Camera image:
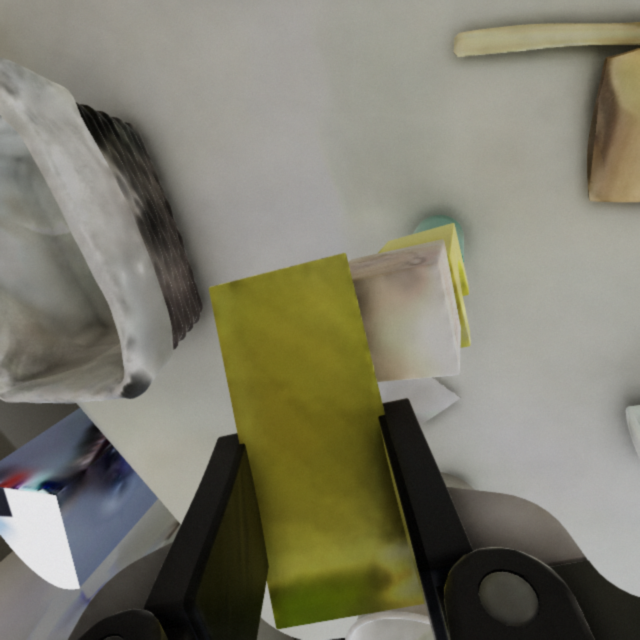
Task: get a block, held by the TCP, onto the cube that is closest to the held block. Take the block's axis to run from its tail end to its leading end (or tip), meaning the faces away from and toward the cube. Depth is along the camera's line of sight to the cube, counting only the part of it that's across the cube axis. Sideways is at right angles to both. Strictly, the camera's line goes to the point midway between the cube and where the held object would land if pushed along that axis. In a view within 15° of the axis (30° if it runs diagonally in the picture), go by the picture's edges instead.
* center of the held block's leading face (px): [313, 395]
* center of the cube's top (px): [389, 330]
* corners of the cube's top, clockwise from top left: [318, 286], [438, 261], [462, 376], [349, 386]
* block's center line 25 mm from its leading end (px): [310, 470]
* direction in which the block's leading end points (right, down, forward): [0.00, -0.33, 0.94]
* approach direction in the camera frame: [0.32, -0.37, 0.87]
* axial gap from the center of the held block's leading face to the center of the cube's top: 16 mm
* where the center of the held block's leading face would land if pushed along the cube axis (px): [334, 362]

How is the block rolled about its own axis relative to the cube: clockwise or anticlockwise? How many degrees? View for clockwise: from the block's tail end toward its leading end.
clockwise, 2.5°

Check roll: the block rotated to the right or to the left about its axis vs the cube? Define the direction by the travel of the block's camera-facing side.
right

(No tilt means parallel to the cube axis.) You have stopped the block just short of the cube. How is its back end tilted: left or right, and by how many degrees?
Right, 15.5°

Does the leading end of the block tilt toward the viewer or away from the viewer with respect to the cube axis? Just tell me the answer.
away

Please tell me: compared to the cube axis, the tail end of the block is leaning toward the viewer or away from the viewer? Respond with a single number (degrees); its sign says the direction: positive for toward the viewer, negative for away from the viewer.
11.0

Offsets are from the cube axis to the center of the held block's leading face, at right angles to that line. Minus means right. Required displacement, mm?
-8 mm

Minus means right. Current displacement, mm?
8 mm

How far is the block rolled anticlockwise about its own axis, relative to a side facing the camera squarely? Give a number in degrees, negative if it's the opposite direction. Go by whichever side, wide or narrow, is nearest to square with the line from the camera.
16.5

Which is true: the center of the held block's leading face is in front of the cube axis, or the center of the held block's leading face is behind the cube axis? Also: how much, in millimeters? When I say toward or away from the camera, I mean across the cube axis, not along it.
behind, 16 mm

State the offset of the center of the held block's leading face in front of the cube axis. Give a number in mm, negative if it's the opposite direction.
-16
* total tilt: 19.0°
